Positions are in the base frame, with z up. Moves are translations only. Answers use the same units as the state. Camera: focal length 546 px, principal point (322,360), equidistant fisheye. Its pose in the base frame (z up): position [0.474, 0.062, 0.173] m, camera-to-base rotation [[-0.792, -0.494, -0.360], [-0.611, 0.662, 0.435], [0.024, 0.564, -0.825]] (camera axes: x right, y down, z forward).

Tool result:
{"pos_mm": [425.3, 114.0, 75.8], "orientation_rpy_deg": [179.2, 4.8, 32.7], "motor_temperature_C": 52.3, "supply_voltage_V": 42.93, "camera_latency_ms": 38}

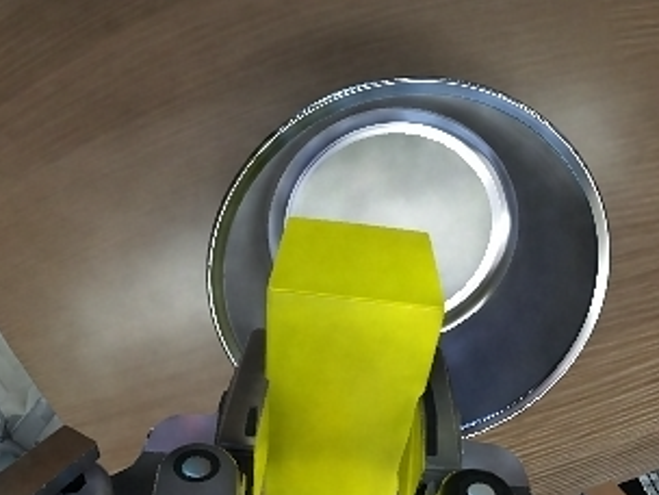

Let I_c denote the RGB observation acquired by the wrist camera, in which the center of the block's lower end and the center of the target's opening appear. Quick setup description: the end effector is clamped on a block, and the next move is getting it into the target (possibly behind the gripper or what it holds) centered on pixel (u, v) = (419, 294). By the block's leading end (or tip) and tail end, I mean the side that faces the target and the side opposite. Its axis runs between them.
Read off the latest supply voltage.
42.93 V
